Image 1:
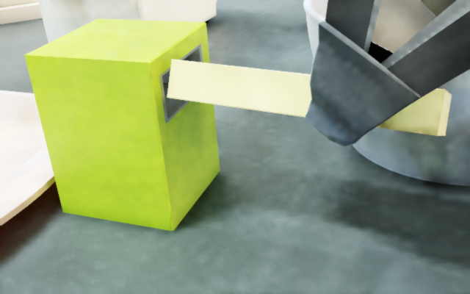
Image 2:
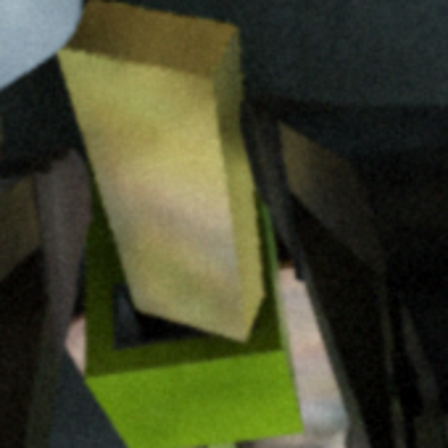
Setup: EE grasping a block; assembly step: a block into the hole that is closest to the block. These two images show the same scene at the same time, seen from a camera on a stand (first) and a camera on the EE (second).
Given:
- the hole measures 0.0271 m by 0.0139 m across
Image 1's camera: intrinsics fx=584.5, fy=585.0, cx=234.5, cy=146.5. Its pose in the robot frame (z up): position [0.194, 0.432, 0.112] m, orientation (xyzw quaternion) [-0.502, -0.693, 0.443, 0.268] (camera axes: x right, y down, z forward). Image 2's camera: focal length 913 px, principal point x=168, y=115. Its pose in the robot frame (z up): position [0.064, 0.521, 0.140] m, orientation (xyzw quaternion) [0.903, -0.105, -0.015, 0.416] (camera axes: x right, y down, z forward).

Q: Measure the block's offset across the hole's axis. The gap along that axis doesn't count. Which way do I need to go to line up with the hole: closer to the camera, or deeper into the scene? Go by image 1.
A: Deeper into the scene.
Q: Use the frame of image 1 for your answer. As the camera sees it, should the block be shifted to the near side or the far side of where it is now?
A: the far side
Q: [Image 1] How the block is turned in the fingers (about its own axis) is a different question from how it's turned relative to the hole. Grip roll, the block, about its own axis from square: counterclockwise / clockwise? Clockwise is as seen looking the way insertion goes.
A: clockwise
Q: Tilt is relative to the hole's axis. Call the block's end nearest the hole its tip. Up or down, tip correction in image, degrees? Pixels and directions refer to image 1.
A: Down 3°
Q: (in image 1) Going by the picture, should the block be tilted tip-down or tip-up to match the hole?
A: tip-down
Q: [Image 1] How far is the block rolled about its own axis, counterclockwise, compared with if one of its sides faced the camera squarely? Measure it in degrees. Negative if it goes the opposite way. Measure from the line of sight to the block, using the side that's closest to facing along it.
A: -1
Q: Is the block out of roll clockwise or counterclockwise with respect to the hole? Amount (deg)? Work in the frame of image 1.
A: 25° clockwise
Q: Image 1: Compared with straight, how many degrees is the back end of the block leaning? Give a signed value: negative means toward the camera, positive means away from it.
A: -4°
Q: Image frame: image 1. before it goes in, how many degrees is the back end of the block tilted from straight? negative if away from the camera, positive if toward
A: +4°
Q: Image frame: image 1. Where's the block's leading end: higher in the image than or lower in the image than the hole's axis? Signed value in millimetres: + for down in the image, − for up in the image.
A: 0
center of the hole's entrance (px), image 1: x=184, y=81
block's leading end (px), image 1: x=187, y=81
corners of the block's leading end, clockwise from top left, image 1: x=169, y=58, x=207, y=67, x=203, y=101, x=165, y=97
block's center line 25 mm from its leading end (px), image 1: x=261, y=90
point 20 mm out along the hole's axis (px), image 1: x=242, y=86
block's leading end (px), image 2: x=199, y=303
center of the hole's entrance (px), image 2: x=182, y=306
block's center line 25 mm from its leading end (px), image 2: x=186, y=236
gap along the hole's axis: 3 mm
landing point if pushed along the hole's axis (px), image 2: x=202, y=311
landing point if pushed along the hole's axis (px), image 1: x=177, y=80
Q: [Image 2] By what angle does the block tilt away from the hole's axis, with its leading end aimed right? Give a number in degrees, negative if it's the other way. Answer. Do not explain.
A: -5
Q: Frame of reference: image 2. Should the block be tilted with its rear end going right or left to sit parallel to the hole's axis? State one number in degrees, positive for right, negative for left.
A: -5
